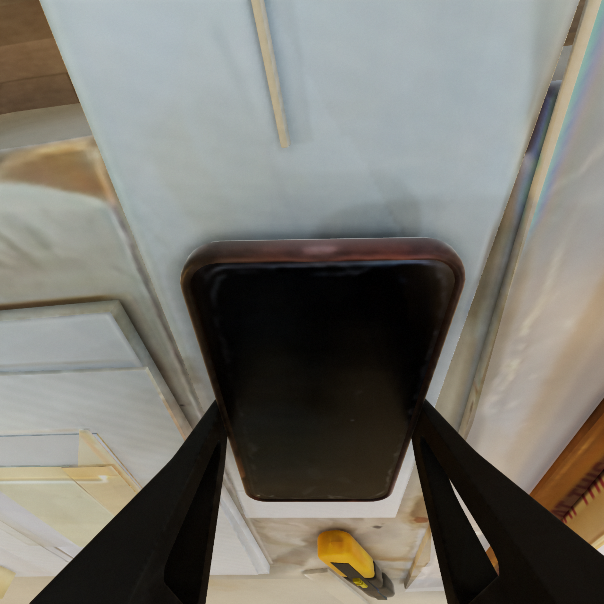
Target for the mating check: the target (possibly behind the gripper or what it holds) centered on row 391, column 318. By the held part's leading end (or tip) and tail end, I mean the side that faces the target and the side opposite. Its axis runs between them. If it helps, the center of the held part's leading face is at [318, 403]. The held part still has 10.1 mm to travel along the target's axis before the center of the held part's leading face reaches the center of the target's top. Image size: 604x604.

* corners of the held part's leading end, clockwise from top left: [181, 238], [463, 233], [386, 483], [250, 484]
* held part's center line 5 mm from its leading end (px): [319, 414]
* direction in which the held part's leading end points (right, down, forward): [0.01, -0.64, 0.77]
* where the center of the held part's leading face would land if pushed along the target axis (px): [318, 383]
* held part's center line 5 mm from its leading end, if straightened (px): [319, 414]
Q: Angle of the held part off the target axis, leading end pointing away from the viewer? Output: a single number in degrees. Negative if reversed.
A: -1
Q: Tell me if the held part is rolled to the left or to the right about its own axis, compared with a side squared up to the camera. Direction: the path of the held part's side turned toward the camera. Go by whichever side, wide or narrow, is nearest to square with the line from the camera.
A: right
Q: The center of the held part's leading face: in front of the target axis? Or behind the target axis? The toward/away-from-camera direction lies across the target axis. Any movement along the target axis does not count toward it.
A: in front
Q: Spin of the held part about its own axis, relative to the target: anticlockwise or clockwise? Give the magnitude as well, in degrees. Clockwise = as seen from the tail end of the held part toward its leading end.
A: clockwise, 2°
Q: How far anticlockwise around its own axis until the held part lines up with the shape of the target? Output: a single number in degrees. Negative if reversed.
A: 2
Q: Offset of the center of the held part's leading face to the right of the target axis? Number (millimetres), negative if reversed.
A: 0
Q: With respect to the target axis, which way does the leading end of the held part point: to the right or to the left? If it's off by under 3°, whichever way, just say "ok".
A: ok
